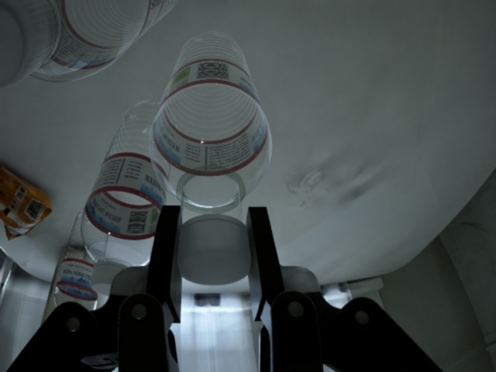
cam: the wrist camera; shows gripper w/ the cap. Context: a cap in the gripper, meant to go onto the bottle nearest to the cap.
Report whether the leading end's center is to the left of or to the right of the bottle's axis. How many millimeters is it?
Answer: 0.3 mm right
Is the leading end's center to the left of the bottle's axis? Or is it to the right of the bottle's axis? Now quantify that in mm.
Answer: 0.3 mm right
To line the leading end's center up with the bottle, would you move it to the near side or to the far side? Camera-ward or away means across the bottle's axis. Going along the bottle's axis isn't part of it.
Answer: near side
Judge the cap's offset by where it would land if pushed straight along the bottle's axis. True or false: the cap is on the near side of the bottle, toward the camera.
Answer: False
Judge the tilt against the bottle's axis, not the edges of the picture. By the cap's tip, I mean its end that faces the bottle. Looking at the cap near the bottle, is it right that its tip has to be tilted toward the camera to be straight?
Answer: Yes
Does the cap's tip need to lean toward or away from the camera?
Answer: It needs to lean toward the camera.
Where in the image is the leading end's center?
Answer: x=213, y=238
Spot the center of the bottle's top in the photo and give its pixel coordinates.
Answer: x=211, y=193
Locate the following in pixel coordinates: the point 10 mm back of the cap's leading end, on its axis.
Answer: x=214, y=259
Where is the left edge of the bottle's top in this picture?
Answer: x=176, y=194
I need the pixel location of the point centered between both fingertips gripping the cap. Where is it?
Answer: x=213, y=222
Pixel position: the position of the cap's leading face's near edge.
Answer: x=212, y=213
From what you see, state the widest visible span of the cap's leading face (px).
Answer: 72
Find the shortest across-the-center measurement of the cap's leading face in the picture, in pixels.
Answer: 44
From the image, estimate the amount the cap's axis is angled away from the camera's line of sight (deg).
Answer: 52
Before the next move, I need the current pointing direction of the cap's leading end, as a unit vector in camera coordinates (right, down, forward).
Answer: [-0.11, -0.65, 0.75]
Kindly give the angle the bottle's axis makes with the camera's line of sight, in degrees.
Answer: 47
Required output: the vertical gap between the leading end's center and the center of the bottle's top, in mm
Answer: 19.0
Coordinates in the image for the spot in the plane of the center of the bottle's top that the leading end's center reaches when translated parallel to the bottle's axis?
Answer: x=212, y=201
